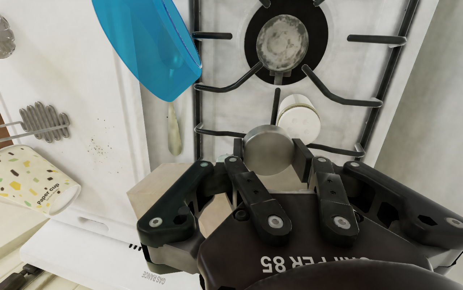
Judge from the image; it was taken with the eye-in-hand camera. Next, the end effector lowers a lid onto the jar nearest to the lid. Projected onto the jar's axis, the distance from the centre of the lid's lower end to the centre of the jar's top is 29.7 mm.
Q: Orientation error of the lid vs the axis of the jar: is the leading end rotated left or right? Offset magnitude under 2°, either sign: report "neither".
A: left
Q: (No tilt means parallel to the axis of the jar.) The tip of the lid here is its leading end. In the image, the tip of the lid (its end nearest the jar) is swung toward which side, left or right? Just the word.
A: left
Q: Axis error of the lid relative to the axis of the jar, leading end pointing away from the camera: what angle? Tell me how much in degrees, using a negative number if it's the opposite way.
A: -8
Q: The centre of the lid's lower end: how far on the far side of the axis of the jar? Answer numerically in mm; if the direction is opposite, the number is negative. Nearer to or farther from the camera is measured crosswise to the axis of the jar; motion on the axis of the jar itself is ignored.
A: 9.8
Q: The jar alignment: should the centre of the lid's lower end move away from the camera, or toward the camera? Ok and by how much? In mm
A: toward, 9.8 mm
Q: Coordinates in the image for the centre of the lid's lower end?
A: [265, 147]
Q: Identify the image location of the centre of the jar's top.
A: [298, 128]
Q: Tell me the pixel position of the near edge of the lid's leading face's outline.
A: [266, 124]
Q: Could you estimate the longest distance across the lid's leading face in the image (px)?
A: 51 px
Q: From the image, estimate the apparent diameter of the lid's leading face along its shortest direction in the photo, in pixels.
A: 43 px
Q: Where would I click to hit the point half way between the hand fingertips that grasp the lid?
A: [265, 147]
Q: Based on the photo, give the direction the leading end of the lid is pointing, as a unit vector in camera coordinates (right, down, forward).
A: [0.01, -0.49, 0.87]
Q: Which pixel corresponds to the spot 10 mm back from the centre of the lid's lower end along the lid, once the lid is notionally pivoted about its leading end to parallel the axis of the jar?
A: [264, 152]
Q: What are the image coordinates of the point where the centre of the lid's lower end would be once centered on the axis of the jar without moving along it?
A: [300, 138]
